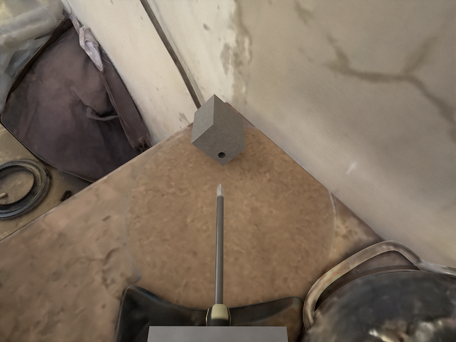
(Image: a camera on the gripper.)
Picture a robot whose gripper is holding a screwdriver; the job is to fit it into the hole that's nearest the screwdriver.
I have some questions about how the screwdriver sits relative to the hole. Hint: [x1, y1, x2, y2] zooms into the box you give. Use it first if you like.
[170, 110, 270, 210]
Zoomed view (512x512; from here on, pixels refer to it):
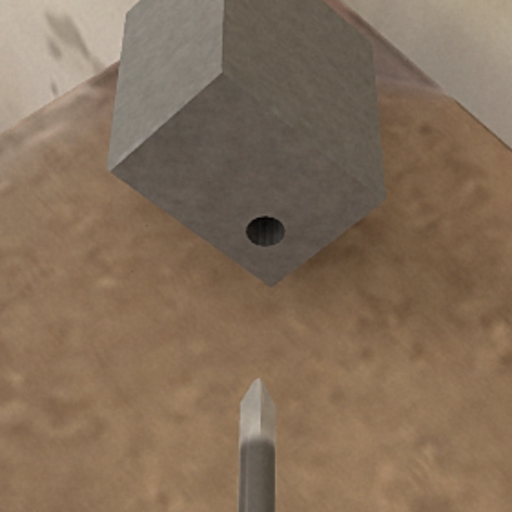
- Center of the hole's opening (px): (265, 231)
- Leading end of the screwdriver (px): (258, 380)
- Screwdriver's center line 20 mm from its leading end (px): (256, 484)
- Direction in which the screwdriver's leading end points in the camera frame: [-0.01, -0.71, 0.71]
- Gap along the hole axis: 0.0326 m
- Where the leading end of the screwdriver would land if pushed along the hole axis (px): (259, 239)
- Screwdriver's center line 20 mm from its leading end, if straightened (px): (258, 482)
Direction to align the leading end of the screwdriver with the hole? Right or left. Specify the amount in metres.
Right, 0.0010 m
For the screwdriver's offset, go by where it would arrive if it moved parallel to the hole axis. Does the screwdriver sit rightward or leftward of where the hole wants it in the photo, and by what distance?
Leftward, 1.0 mm
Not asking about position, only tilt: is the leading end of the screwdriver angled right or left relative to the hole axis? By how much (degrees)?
0°
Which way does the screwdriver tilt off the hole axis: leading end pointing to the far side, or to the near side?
Near side
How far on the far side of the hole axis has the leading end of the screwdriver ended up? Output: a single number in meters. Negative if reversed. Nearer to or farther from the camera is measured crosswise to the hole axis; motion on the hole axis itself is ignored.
0.0017
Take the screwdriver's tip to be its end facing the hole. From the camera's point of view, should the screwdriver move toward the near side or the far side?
Toward the near side.
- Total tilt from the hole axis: 2°
